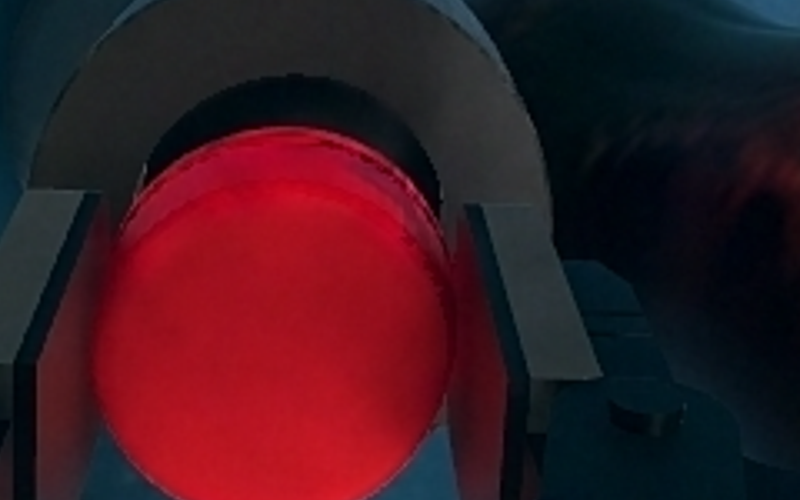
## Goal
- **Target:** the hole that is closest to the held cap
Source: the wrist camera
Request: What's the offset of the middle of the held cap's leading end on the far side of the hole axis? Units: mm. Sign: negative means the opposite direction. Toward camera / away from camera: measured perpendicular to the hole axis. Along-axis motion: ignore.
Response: 0.3
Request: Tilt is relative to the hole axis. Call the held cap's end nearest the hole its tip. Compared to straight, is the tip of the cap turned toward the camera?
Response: Yes
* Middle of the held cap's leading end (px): [281, 292]
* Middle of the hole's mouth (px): [289, 226]
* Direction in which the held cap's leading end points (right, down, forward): [-0.06, -0.16, 0.98]
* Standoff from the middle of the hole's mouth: 21.3 mm
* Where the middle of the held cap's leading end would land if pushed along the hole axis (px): [288, 228]
